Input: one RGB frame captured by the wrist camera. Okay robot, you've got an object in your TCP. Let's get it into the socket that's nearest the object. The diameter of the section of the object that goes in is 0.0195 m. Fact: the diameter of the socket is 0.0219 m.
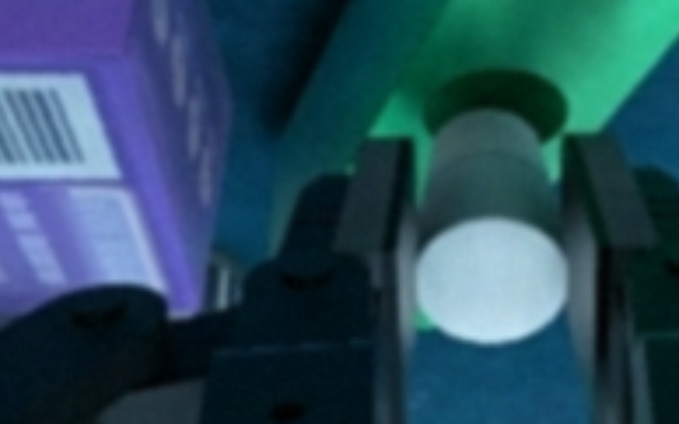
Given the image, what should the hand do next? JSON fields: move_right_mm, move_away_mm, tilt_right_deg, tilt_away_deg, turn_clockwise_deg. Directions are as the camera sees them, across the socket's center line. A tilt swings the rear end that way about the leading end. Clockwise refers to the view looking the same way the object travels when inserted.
{"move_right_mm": 1.8, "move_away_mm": -3.4, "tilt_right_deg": 0, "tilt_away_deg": 22, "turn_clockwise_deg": 0}
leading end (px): (486, 156)
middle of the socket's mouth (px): (495, 115)
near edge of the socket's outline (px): (493, 68)
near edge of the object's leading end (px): (483, 107)
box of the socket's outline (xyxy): [422, 68, 569, 158]
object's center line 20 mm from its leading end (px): (489, 236)
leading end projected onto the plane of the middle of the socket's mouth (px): (484, 129)
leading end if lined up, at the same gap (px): (497, 142)
